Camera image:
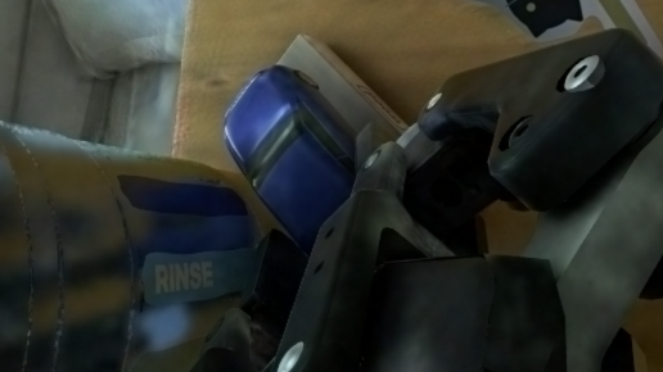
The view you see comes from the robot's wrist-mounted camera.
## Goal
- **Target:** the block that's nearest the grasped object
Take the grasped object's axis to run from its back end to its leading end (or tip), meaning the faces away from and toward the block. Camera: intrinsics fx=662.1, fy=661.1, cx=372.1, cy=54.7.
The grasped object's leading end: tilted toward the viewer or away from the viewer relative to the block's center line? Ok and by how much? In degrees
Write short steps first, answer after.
If it were straight, the grasped object would be seen about 33° from end-on
It's seen about 33° from end-on
Its back end leans 33 - 33 = 0°
So: 0°
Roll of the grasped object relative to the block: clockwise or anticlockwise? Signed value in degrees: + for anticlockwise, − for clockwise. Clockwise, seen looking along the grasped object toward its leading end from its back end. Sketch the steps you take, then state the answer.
Across its leading end, its midline runs from (292, 206) to (357, 124)
Matched to the block, that would run from (292, 206) to (357, 124)
So it's rolled about 0°
So: 0
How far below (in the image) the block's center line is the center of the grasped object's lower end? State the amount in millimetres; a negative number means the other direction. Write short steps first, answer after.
Leading end at (324, 166), block at (347, 135)
Gap along the axis ≈ 7.1 mm
Pushed straight on, it lands at (337, 167)
Its miss has a component of 33.7 px toward the bottom of the picture
Scale that way ≈ 3.34 px/mm
Offset = 33.7 / 3.34 = 10.1 mm
So: 10.1
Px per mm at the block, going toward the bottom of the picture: 3.3
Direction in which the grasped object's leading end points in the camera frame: [0.48, 0.19, 0.86]
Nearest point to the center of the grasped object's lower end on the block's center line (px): (334, 132)
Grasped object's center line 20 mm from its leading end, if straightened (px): (283, 161)
